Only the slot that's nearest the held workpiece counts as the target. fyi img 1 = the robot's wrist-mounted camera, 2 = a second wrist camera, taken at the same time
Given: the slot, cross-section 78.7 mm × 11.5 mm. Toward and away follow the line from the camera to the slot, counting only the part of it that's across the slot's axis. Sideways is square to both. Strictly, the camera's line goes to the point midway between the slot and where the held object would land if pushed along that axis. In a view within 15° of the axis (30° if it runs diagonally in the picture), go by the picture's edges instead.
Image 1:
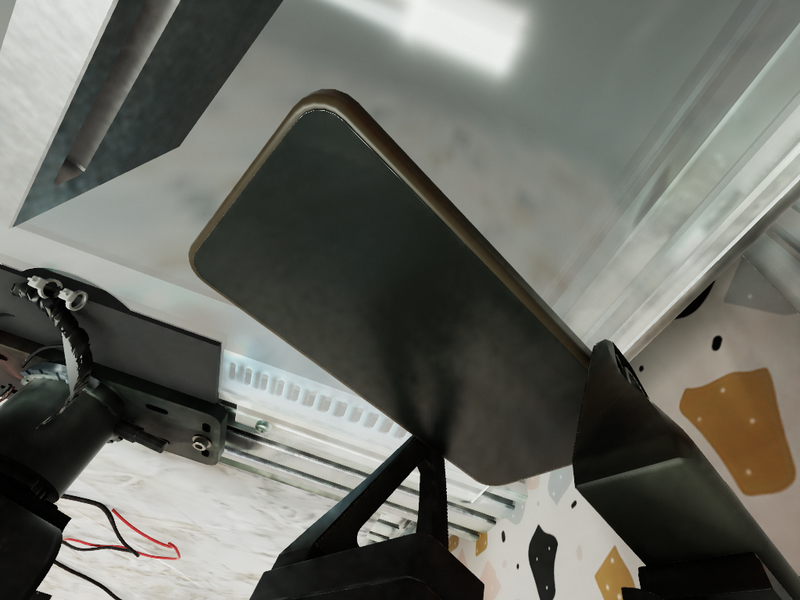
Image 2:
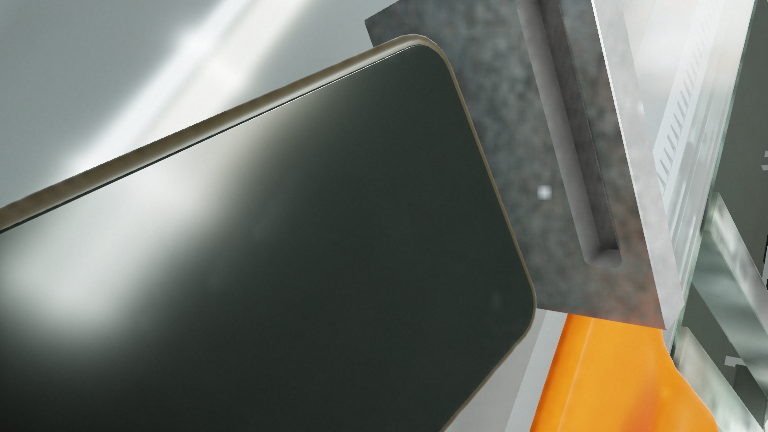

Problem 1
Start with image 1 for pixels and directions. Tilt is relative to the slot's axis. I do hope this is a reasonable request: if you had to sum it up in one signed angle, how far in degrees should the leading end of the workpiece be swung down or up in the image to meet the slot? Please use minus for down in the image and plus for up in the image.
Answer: +3°
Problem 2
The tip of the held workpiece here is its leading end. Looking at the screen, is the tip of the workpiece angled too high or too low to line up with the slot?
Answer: Too low
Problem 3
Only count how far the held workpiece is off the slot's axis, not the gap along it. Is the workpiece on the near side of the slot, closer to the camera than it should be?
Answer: No
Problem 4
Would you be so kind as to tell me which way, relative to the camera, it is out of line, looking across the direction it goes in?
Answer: Away from the camera
